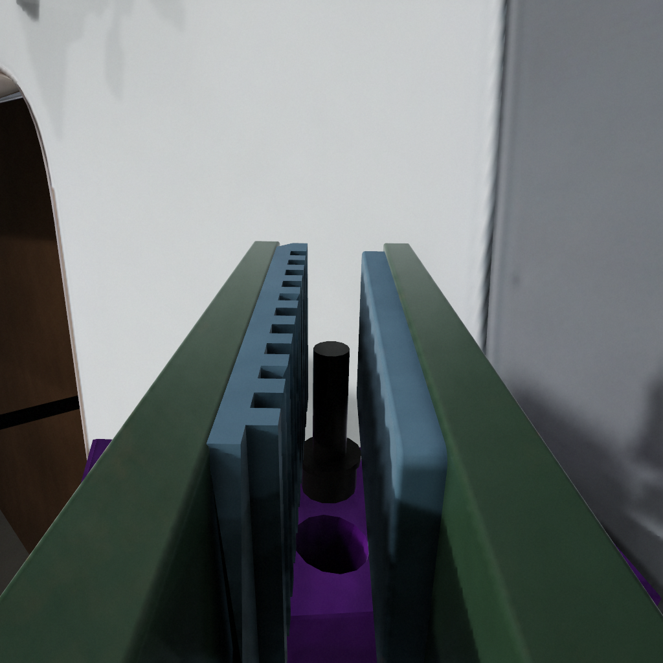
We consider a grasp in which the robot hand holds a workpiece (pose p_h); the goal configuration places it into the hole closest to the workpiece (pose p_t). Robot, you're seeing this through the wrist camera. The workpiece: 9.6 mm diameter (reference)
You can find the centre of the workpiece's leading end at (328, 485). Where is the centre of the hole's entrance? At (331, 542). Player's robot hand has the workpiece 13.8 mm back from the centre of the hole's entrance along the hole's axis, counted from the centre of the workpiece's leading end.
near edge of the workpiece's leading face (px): (323, 503)
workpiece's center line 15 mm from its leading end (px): (330, 399)
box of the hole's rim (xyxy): [293, 514, 369, 574]
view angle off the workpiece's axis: 51°
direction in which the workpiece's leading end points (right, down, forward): [-0.02, 0.92, 0.40]
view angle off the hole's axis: 47°
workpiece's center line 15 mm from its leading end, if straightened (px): (349, 401)
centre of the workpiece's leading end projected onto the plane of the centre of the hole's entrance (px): (312, 552)
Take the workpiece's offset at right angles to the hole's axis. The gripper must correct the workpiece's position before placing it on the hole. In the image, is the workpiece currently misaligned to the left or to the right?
To the left
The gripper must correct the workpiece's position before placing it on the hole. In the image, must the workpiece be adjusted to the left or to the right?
To the right
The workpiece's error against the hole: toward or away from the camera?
Toward
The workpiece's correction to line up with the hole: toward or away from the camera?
Away
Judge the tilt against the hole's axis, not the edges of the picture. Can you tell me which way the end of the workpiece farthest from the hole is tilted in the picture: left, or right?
Left
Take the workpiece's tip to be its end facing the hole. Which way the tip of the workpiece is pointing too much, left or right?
It points too much to the right.
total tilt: 10°
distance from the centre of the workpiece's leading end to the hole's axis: 4.2 mm
